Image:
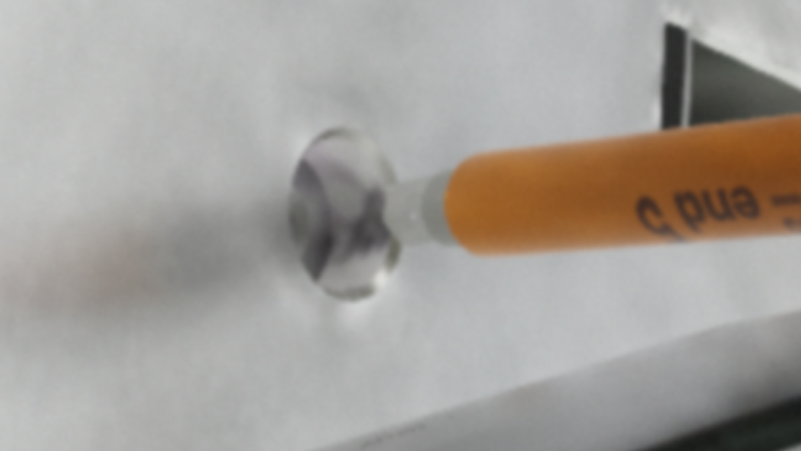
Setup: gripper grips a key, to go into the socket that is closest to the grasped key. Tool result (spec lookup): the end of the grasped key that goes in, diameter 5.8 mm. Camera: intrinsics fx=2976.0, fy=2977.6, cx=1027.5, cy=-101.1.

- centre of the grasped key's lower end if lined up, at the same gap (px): [400, 206]
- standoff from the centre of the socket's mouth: 5.0 mm
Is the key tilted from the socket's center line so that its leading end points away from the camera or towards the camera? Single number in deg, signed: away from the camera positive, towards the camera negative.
20
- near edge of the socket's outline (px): [295, 221]
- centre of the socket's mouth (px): [347, 214]
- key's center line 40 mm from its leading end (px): [728, 180]
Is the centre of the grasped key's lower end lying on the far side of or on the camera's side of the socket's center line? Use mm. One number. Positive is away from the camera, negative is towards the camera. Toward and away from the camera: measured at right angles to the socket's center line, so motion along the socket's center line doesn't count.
0.5
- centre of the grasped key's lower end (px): [405, 212]
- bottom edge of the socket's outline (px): [357, 293]
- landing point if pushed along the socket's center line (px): [353, 220]
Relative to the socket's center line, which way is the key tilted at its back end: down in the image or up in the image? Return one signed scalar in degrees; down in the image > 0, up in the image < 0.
1
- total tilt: 20°
